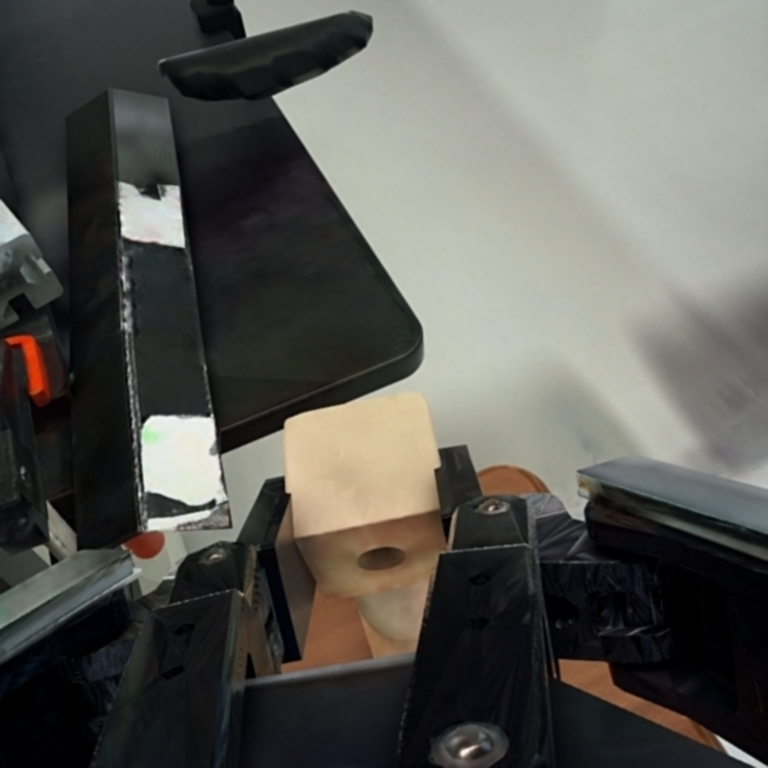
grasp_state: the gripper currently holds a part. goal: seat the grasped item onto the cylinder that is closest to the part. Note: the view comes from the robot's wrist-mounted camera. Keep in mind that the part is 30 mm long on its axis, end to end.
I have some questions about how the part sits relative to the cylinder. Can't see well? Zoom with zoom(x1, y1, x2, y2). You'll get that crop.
zoom(290, 440, 580, 730)
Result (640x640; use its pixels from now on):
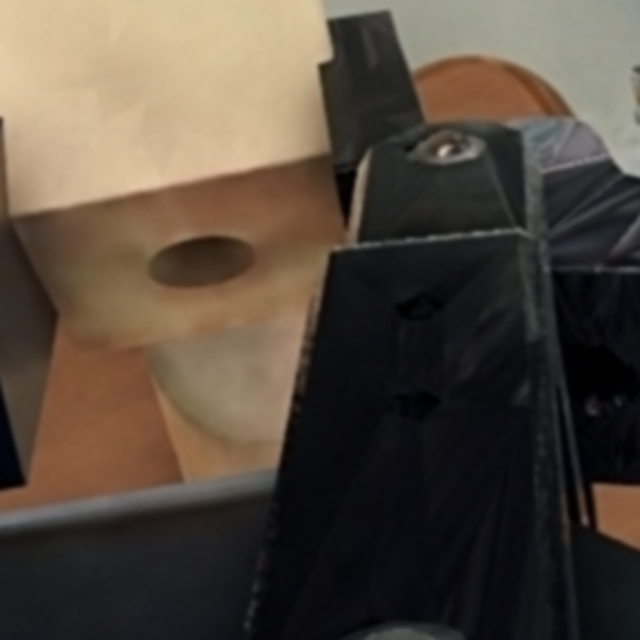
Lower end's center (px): (209, 199)
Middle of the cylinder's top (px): (271, 313)
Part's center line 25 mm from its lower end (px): (164, 71)
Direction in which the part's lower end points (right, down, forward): [0.16, 0.60, 0.78]
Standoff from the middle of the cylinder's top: 23 mm
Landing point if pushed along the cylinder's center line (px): (227, 294)
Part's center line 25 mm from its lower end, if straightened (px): (184, 71)
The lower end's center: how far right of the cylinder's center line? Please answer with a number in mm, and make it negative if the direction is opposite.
-4
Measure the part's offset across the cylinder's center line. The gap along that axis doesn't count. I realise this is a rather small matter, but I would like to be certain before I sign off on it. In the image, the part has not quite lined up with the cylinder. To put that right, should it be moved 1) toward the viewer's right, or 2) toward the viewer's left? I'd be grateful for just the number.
1
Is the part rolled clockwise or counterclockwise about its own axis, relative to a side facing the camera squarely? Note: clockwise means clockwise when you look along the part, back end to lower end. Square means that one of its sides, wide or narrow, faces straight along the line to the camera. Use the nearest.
Clockwise
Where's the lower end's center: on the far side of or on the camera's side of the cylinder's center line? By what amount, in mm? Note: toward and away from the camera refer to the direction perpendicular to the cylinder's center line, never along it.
Far side, 3 mm
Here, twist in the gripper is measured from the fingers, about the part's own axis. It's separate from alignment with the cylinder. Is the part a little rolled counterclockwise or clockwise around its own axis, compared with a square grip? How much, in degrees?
Counterclockwise, 0.9°
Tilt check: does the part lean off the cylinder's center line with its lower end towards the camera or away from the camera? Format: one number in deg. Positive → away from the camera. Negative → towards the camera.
-1.0
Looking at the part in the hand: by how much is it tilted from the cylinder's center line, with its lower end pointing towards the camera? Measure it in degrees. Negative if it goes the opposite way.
1.0
